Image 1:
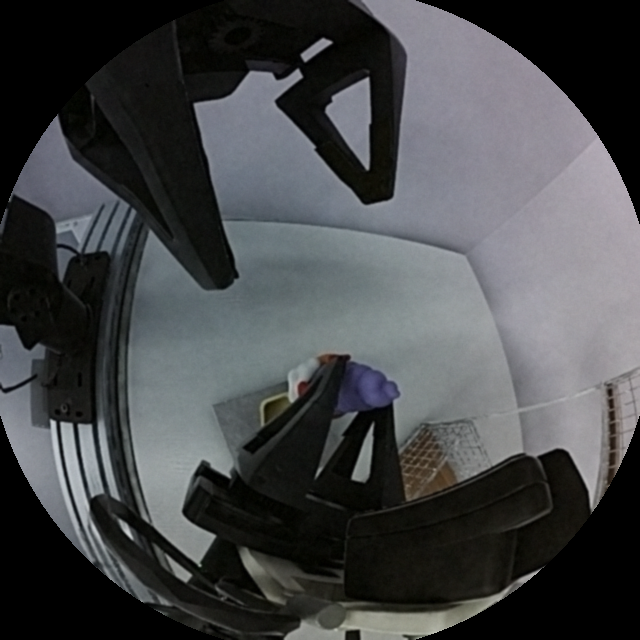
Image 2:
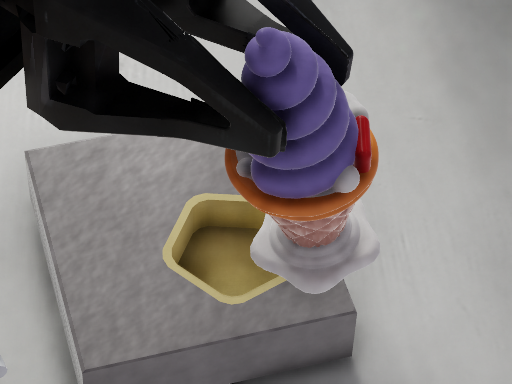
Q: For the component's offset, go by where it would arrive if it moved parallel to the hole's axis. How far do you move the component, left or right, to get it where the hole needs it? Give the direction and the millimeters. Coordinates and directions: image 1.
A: 16.1 mm left

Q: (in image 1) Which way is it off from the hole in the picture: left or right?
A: Right

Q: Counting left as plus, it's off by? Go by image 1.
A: -16.1 mm

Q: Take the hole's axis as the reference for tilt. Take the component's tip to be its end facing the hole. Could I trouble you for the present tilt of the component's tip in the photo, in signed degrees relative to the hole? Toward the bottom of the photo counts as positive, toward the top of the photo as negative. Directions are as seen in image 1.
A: -7.6°

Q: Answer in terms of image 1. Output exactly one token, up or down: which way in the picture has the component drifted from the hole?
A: up

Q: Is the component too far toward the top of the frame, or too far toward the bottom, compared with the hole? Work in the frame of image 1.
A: Too far toward the top

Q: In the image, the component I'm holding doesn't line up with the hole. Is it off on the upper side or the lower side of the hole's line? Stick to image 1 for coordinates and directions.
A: upper
